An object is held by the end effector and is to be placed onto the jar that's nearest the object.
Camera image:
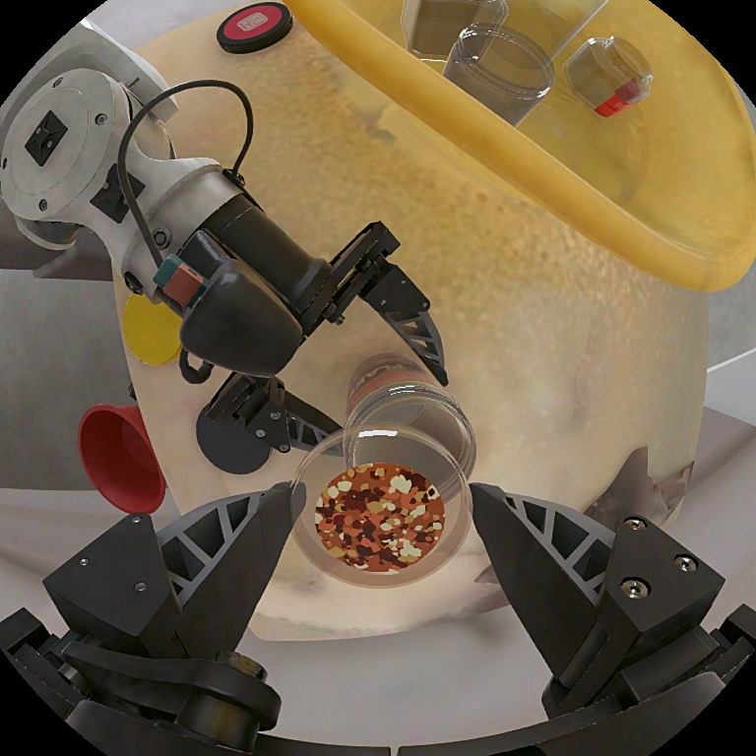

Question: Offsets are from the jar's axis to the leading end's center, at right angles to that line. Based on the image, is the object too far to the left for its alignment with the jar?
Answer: Yes

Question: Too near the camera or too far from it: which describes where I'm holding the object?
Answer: Too far from it.

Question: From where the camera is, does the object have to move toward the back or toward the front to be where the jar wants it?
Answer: front

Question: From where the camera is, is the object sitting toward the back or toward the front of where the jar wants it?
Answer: back

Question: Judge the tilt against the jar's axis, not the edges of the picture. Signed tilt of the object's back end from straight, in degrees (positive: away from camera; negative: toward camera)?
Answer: -7°

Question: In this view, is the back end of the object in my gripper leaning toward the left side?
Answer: Yes

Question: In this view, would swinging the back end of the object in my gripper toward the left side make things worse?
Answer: Yes

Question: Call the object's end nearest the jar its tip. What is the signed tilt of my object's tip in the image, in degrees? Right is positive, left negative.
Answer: 2°
